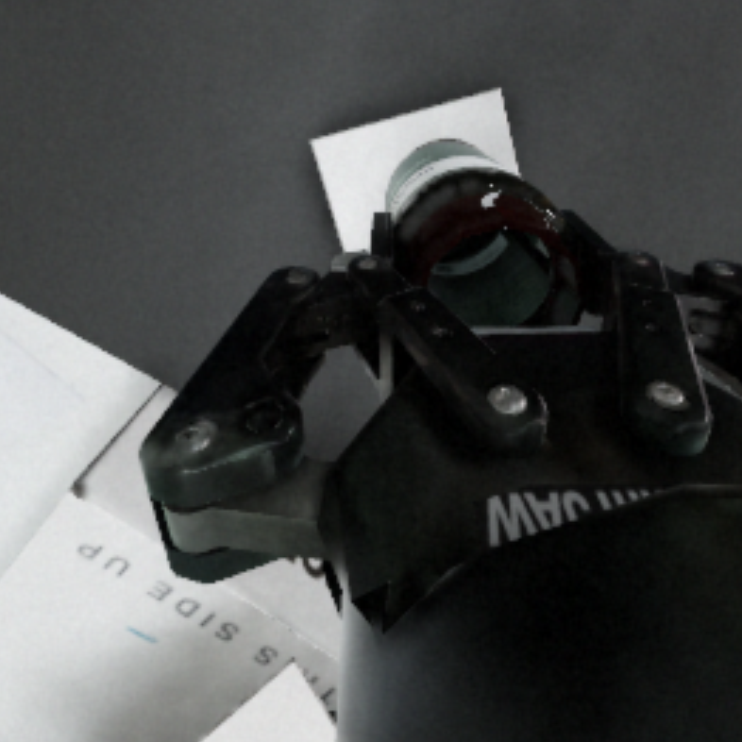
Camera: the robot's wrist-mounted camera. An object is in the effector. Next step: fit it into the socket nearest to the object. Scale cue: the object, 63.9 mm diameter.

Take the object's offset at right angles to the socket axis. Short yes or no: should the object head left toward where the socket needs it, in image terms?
No
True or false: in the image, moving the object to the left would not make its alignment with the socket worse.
False
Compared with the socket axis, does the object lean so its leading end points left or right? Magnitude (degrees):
Left, 1 deg
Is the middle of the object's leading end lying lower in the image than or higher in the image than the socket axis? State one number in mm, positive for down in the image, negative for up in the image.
-2
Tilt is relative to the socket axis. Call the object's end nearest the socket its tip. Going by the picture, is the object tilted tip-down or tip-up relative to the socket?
tip-up
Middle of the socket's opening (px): (446, 191)
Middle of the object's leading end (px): (444, 199)
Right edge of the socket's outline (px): (499, 191)
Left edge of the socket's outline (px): (393, 191)
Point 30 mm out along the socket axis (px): (453, 201)
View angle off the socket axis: 13 deg
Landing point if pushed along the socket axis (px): (437, 188)
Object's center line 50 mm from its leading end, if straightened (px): (458, 223)
